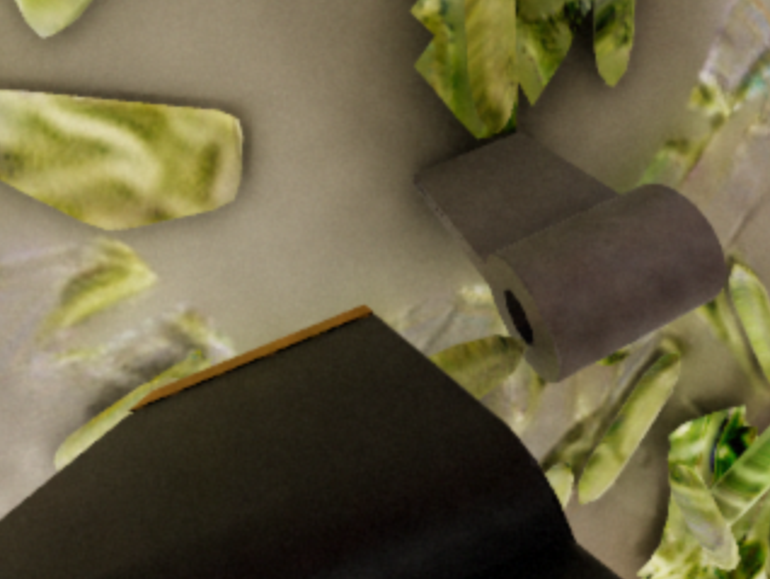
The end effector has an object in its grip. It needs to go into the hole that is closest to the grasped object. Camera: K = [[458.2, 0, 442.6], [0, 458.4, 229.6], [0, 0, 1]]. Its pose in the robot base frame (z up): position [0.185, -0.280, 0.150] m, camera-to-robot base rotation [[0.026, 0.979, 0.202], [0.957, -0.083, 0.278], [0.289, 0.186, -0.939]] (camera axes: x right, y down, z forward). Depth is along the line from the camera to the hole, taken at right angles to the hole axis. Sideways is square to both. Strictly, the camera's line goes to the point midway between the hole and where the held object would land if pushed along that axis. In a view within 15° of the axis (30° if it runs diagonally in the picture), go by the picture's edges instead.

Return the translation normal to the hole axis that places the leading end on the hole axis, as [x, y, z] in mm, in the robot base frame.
[-4.5, -1.5, -2.5]
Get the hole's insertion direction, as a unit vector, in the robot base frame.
[-0.32, 0.95, 0.00]
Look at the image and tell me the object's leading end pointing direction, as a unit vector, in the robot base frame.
[-0.34, 0.94, 0.08]
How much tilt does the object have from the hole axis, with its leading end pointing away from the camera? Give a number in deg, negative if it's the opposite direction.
-5
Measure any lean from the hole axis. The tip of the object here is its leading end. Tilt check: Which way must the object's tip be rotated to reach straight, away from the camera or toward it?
The tip must be rotated 5° away from the camera.
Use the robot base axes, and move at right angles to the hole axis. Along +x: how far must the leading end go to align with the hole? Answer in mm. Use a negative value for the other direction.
-5
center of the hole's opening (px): (518, 318)
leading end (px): (525, 343)
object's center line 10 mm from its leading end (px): (484, 363)
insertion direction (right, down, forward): [0.90, -0.39, 0.20]
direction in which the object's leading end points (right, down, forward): [0.91, -0.40, 0.12]
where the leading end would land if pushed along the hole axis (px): (530, 340)
